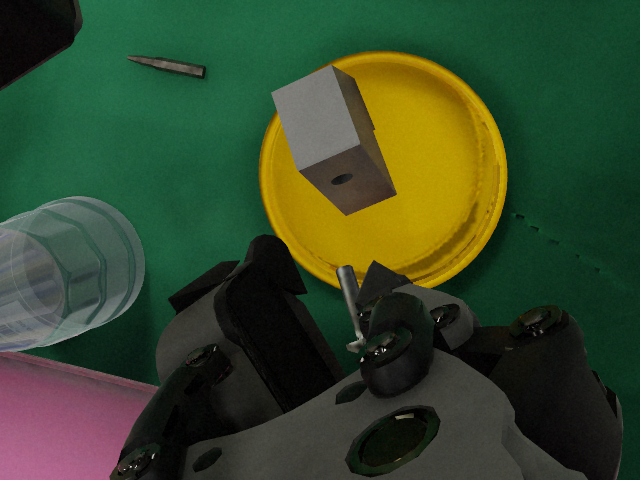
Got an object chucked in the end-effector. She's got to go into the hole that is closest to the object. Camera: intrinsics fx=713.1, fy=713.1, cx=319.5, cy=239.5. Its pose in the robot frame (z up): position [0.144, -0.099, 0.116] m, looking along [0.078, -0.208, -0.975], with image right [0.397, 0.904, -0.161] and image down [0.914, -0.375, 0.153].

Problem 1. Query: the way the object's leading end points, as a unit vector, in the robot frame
[-0.96, 0.03, -0.28]

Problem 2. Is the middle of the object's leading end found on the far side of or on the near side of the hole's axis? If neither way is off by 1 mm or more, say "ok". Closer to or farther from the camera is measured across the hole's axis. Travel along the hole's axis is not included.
Far side

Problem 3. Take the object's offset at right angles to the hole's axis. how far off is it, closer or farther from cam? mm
farther, 2.3 mm

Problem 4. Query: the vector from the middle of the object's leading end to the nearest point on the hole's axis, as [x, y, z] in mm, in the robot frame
[-0.3, 7.8, 0.8]

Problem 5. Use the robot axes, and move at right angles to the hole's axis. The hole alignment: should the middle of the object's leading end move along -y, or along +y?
+y

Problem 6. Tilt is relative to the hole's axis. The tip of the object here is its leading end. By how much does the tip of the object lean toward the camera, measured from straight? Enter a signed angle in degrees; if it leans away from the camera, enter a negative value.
7°

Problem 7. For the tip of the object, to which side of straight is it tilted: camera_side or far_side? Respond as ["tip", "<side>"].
["tip", "camera_side"]

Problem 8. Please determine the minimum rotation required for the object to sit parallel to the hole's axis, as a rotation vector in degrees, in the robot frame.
[-1, -7, 2]
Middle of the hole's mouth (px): (342, 179)
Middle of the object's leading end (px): (343, 267)
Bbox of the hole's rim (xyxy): [331, 173, 353, 184]
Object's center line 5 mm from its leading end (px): (349, 284)
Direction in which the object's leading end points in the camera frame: [-0.31, -0.93, 0.19]
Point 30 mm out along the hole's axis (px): (377, 279)
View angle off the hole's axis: 68 deg
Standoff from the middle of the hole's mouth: 23.1 mm
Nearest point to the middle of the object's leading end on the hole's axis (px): (369, 255)
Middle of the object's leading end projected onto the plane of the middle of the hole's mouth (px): (317, 191)
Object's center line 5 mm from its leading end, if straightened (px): (349, 284)
